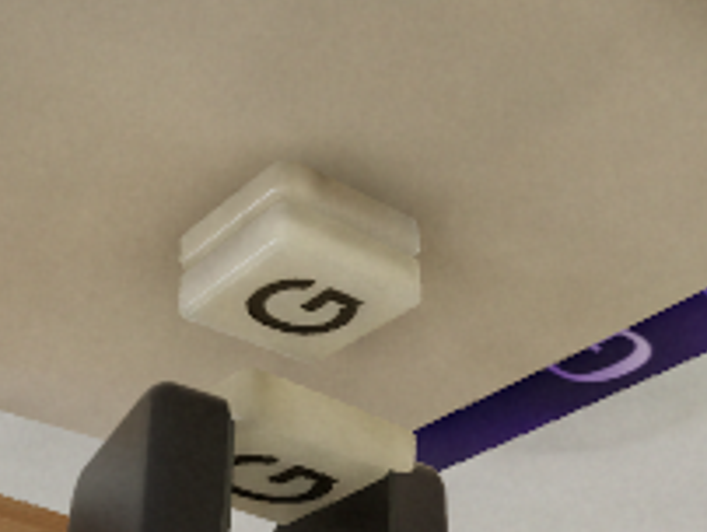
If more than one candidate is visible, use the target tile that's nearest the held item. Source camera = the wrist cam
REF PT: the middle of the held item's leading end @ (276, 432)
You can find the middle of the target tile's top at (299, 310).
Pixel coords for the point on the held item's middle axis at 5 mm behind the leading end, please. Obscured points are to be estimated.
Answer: (271, 481)
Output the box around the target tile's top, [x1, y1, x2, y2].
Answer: [172, 237, 430, 370]
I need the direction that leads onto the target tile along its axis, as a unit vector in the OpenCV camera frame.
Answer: [0.02, -0.90, 0.44]
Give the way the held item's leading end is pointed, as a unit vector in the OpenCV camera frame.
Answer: [0.11, -0.89, 0.43]
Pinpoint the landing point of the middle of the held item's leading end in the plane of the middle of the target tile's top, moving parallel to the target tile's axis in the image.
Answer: (277, 276)
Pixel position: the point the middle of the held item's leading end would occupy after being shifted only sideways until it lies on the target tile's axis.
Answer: (300, 459)
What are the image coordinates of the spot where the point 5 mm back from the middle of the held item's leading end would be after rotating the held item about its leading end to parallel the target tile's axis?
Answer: (276, 482)
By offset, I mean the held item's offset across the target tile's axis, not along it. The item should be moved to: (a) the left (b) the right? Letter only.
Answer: b
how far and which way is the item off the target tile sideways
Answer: 2.2 mm left
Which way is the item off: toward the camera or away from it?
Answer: Toward the camera, 6.6 mm.
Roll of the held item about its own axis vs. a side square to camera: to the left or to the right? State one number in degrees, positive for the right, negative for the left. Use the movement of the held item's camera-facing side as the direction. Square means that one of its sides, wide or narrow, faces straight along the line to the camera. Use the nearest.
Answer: 33
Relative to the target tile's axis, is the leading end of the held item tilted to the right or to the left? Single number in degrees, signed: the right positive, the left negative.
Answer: 5
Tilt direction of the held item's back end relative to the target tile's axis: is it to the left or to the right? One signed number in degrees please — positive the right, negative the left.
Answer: -5
